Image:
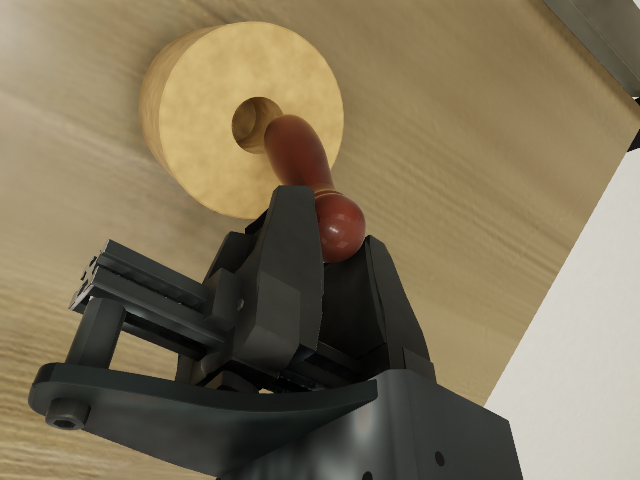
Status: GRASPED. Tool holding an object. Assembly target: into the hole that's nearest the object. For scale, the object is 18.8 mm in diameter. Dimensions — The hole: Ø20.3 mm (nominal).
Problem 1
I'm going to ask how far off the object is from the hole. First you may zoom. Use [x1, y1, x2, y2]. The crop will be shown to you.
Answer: [160, 0, 450, 290]
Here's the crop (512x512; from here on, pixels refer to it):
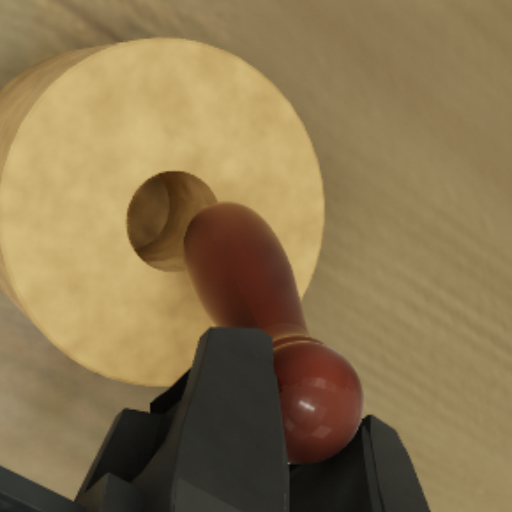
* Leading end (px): (224, 239)
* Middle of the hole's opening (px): (174, 222)
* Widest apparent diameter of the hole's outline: 102 px
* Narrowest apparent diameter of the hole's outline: 95 px
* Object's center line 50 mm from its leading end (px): (281, 359)
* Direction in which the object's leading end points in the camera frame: [-0.23, -0.54, 0.81]
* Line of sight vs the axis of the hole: 20 deg
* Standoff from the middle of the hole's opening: 6.4 mm
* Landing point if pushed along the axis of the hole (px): (212, 235)

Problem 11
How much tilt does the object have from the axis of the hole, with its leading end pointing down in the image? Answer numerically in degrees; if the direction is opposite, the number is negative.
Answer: -17

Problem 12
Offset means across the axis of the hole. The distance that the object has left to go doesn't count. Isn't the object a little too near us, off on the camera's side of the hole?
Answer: No

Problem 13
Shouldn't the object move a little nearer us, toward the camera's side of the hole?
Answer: Yes

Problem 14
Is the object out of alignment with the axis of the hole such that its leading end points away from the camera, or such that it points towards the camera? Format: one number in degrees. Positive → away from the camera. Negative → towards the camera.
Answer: 6

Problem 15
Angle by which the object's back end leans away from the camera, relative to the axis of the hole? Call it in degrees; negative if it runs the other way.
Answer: -6
